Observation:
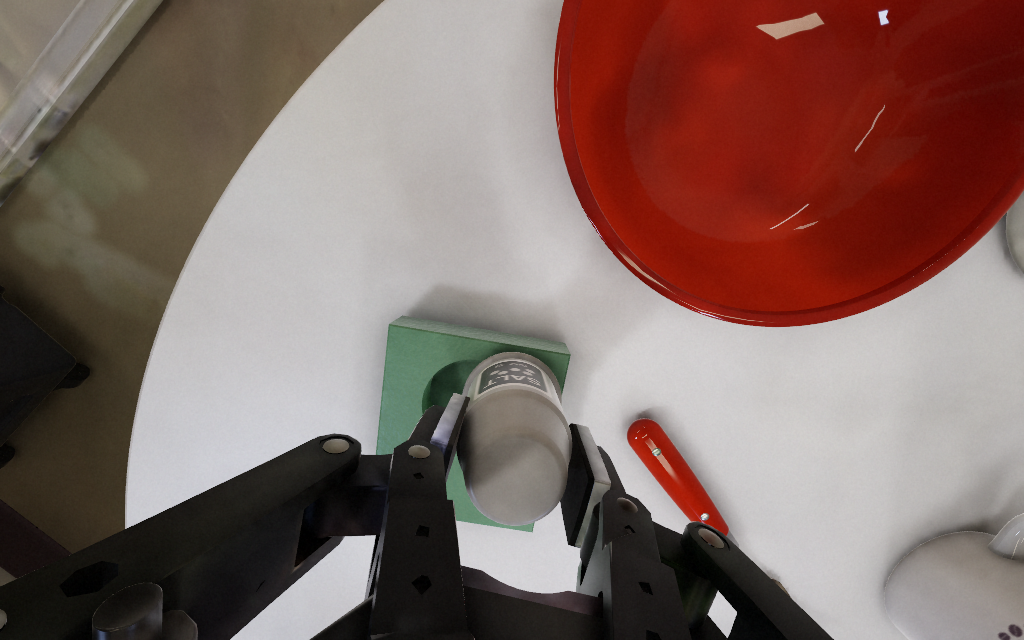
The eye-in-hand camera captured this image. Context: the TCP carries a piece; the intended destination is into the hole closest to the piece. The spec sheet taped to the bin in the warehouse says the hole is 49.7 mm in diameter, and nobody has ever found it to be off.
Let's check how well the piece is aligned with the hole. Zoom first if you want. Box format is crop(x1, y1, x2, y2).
crop(370, 240, 720, 590)
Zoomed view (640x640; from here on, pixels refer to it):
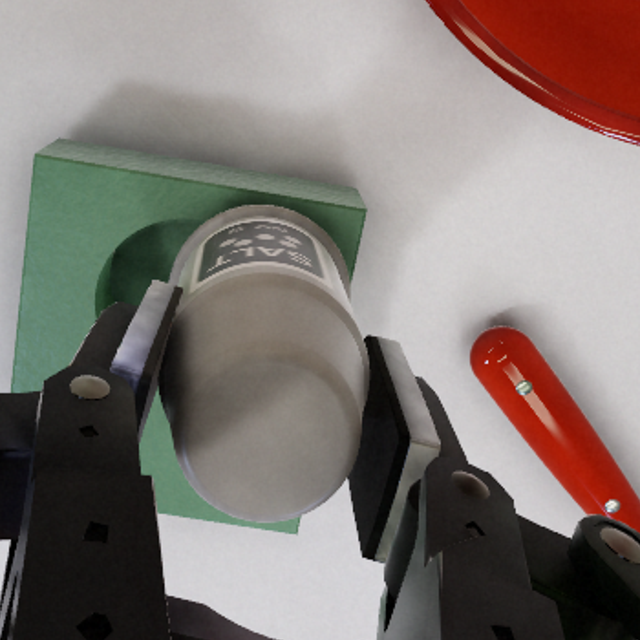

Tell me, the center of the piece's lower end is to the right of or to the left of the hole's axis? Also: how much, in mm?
18.2 mm right

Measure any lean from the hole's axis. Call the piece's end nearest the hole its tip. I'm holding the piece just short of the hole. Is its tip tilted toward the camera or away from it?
Away from the camera.

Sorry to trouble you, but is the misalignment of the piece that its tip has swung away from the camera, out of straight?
Yes

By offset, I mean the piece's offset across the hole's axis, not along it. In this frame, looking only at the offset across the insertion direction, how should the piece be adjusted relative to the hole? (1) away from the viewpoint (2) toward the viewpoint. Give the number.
1

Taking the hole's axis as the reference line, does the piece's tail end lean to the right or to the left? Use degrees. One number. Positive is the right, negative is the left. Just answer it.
+0.6
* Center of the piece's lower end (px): (259, 292)
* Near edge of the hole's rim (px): (199, 219)
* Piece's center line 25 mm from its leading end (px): (261, 327)
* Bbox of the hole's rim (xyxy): [95, 219, 279, 389]
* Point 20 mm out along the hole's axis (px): (177, 345)
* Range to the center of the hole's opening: 17.9 cm
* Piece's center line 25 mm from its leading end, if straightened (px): (258, 340)
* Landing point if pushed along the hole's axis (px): (259, 285)
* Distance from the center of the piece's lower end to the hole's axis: 20.5 mm
